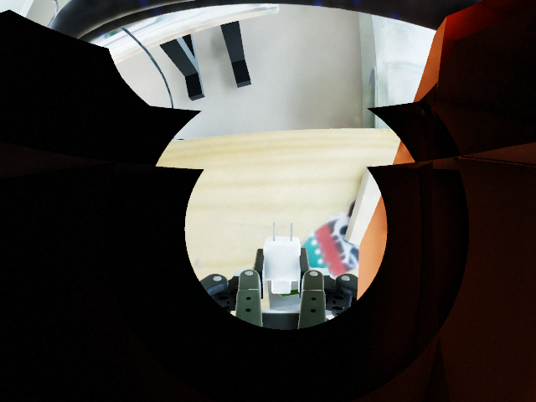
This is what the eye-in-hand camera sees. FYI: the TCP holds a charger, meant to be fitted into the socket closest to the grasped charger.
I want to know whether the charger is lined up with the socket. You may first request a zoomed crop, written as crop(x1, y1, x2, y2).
crop(240, 240, 340, 340)
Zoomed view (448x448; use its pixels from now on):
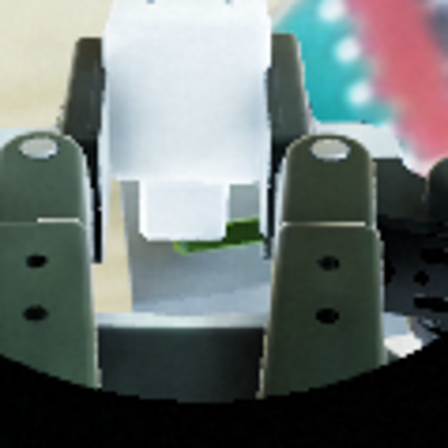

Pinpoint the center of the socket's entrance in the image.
(222, 235)

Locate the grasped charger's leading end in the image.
(182, 232)

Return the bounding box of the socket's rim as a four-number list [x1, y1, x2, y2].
[177, 218, 270, 253]

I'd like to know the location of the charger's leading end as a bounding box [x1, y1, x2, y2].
[138, 220, 225, 244]

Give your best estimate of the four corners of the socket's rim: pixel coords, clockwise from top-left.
(177, 230), (262, 218), (270, 239), (181, 253)

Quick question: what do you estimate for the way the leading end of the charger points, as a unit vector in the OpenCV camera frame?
[-0.01, 0.99, 0.12]

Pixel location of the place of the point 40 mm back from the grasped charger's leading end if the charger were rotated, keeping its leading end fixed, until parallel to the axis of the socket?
(155, 18)

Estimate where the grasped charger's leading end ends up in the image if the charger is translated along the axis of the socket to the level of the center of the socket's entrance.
(185, 255)

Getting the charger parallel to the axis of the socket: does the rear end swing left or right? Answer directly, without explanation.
left

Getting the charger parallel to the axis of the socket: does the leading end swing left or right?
right

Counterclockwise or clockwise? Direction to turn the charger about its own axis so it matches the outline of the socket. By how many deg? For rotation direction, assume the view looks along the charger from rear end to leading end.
counterclockwise, 7°

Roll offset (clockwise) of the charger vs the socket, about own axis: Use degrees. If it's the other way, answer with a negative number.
7

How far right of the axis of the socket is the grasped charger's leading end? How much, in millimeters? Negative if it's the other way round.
-7.1

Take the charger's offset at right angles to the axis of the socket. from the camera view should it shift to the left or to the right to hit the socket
to the right

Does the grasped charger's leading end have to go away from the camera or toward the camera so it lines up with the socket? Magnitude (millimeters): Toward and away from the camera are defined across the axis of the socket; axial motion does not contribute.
away, 6.0 mm

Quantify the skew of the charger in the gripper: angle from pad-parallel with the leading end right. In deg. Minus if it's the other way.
-1

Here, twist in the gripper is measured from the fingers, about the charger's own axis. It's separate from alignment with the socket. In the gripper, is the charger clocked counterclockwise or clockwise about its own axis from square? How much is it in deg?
clockwise, 1°
